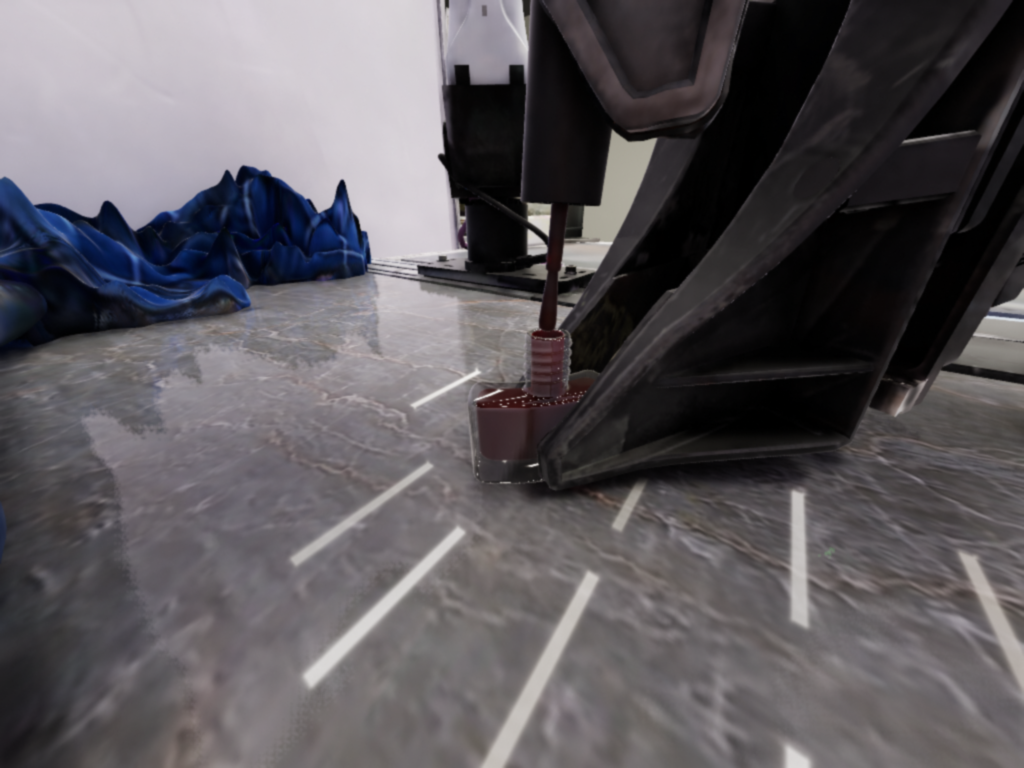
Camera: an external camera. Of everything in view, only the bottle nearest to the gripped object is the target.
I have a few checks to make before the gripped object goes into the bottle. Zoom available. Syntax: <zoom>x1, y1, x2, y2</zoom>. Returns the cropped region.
<zoom>460, 210, 680, 430</zoom>
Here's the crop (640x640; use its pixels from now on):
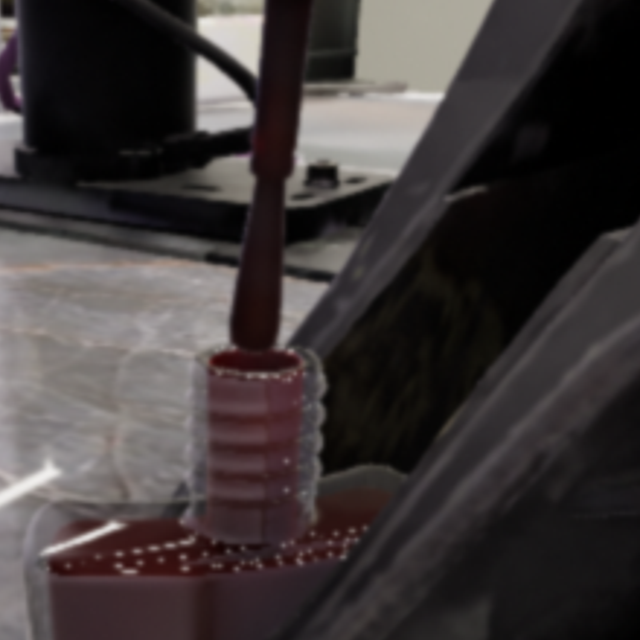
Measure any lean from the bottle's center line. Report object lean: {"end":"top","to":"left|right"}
{"end":"top","to":"right"}
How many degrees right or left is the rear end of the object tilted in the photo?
3° right.
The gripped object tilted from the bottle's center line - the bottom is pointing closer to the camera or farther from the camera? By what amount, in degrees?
0 deg
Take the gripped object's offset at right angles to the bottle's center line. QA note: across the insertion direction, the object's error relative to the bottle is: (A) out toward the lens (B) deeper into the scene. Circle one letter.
A
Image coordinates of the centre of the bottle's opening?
(255, 360)
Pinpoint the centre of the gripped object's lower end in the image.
(252, 348)
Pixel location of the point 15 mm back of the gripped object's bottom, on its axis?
(272, 143)
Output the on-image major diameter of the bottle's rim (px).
88
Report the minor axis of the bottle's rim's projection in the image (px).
29
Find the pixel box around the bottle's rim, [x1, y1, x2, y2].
[212, 346, 299, 375]
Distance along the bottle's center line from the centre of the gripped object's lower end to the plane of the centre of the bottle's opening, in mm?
2.6 mm
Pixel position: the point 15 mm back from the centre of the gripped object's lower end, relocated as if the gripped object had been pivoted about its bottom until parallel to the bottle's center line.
(260, 142)
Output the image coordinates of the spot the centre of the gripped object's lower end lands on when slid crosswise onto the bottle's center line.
(256, 330)
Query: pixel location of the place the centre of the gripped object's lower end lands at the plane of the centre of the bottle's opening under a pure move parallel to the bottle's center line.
(251, 379)
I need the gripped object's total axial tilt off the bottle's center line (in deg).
3
